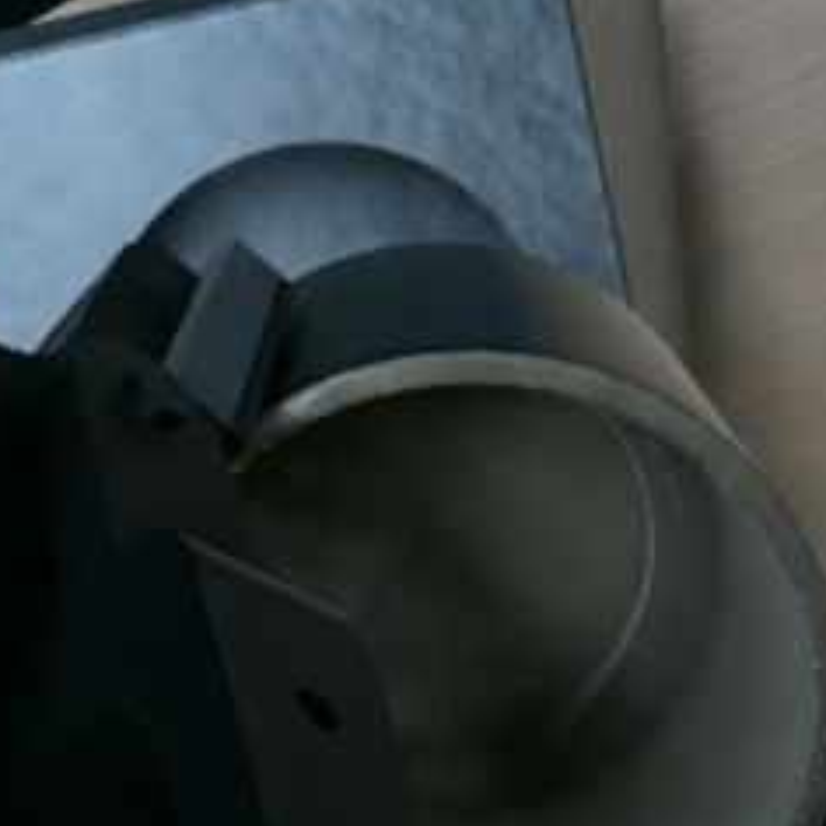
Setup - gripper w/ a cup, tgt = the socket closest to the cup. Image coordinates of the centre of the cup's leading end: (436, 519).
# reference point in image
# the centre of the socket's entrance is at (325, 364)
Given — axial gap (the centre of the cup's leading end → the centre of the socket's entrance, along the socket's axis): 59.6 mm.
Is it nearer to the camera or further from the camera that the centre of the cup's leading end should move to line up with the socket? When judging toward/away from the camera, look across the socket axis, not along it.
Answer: further

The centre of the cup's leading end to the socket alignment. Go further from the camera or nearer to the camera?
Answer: further

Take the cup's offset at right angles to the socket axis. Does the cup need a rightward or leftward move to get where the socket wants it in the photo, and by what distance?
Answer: Leftward, 10 mm

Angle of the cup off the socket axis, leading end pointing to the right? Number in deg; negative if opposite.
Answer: 0
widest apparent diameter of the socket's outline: 453 px
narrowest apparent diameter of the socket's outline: 434 px
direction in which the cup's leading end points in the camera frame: [0.01, -0.17, 0.98]
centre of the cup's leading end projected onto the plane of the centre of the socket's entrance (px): (404, 341)
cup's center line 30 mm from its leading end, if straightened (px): (462, 663)
